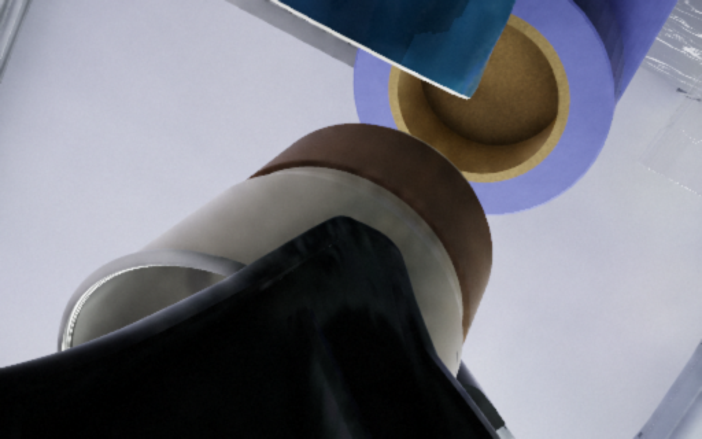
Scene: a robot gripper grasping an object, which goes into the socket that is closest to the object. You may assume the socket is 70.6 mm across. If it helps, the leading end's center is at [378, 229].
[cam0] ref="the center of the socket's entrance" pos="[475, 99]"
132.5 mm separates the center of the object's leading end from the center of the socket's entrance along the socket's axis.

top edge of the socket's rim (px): [482, 17]
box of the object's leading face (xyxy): [277, 122, 490, 324]
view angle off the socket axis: 24°
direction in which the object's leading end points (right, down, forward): [0.38, -0.44, 0.81]
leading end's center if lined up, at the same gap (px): [362, 253]
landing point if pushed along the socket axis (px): [487, 80]

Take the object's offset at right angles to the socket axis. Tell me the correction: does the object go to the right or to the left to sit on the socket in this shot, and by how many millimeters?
To the left, 4.7 millimeters

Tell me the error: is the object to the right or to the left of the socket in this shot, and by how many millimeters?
To the right, 4.7 millimeters

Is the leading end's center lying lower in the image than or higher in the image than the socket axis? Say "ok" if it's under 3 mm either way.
higher
